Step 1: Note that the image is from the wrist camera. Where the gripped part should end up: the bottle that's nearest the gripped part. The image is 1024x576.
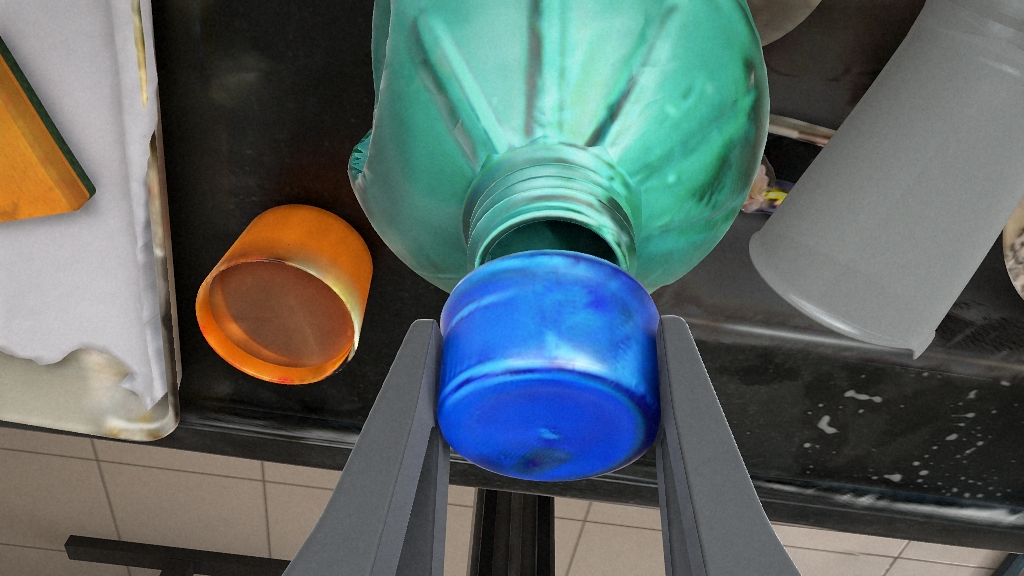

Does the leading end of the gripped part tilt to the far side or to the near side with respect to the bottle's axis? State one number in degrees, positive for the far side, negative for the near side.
-12

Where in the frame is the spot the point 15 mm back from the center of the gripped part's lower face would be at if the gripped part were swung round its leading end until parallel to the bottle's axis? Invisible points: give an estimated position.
[549, 388]

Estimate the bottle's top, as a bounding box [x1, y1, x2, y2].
[473, 214, 629, 340]

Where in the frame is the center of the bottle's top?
[551, 281]

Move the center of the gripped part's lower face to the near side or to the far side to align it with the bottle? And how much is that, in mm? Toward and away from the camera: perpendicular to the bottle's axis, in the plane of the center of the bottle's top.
0.0 mm

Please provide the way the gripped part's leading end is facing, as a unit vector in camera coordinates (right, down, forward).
[0.04, -0.75, 0.66]

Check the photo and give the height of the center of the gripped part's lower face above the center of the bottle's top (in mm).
11.5

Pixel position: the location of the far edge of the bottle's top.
[551, 341]

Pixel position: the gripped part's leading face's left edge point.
[442, 322]

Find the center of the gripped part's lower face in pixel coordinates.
[549, 323]

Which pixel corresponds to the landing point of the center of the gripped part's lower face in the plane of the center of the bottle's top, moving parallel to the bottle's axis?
[549, 281]

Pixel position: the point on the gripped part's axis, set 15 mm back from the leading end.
[548, 402]
